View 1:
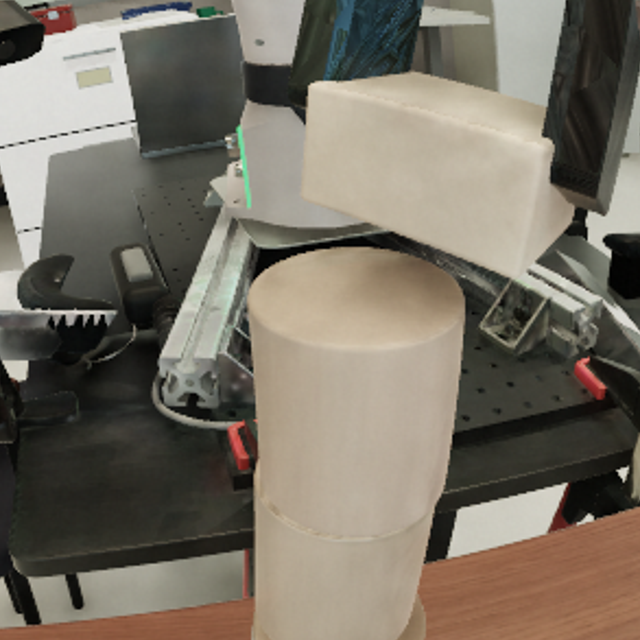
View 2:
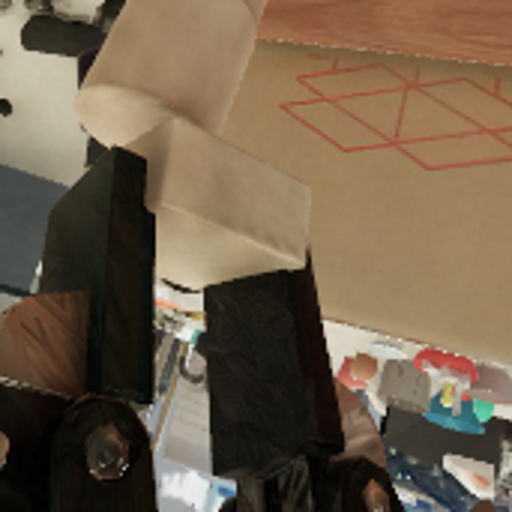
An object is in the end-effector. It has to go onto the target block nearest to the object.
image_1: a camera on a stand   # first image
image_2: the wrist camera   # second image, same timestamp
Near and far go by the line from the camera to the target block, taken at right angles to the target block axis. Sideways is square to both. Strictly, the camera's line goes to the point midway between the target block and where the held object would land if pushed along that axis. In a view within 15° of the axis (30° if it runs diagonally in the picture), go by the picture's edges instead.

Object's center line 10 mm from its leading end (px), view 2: (184, 228)
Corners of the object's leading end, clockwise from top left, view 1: (297, 201), (396, 163), (572, 225), (517, 284)
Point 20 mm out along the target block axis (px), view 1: (349, 133)
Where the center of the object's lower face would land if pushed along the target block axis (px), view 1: (445, 267)
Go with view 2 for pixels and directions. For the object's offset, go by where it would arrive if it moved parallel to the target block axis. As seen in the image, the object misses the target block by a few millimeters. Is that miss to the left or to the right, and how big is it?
To the right, 12.0 mm
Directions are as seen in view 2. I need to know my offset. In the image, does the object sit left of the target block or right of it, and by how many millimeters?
Right of it, 12.0 mm
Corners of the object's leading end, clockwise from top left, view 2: (83, 167), (175, 110), (314, 185), (207, 222)
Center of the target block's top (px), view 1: (356, 289)
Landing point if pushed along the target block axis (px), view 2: (207, 139)
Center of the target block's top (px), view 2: (141, 134)
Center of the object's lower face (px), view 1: (447, 211)
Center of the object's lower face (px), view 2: (194, 175)
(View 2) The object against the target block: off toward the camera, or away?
toward the camera
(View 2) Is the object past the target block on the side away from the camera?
No
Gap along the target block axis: 7.9 mm
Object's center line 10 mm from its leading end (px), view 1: (458, 137)
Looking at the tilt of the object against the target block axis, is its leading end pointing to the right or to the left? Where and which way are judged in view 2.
Left
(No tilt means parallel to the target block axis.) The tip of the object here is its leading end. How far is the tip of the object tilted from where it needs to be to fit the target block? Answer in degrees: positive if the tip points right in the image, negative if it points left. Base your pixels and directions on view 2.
-9°
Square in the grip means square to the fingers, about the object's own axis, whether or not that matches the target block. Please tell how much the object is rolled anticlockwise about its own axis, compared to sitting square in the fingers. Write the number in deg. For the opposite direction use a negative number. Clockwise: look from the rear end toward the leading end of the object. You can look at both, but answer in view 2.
0
